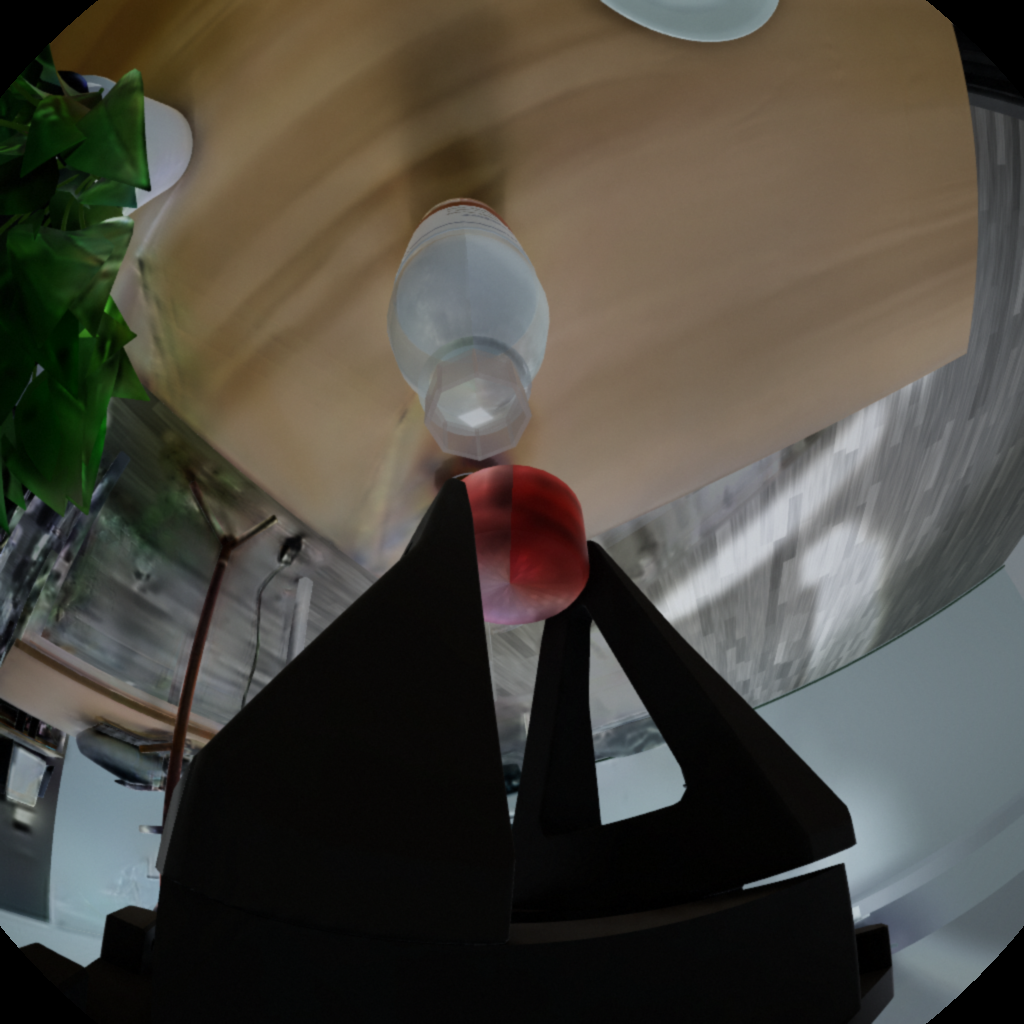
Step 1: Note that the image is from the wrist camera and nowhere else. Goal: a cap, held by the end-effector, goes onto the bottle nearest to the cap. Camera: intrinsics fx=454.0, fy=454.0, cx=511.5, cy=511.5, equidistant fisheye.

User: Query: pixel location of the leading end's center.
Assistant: (512, 523)
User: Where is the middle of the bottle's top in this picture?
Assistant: (477, 419)
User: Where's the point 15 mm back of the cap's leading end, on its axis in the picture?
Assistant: (510, 575)
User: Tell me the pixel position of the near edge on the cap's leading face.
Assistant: (505, 464)
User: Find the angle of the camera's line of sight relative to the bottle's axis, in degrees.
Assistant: 34.6 degrees
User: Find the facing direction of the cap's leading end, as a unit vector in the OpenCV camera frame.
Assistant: [0.02, -0.67, 0.74]
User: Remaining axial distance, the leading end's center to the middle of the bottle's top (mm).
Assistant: 27.1 mm
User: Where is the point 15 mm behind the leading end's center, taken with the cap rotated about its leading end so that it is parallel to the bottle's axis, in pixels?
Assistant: (521, 578)
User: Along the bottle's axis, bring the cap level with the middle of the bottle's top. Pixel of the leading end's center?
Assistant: (499, 448)
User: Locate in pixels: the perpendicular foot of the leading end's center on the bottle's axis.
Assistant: (486, 493)
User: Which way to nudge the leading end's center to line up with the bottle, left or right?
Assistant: left
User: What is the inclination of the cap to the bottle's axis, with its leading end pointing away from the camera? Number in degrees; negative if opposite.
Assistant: 4.9
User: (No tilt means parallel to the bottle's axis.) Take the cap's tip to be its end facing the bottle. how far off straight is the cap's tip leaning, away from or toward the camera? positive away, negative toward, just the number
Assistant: +4.9°
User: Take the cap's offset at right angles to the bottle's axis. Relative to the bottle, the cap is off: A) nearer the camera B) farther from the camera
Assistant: B
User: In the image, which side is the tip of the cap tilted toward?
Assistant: Right
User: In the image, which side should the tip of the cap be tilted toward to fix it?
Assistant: Left
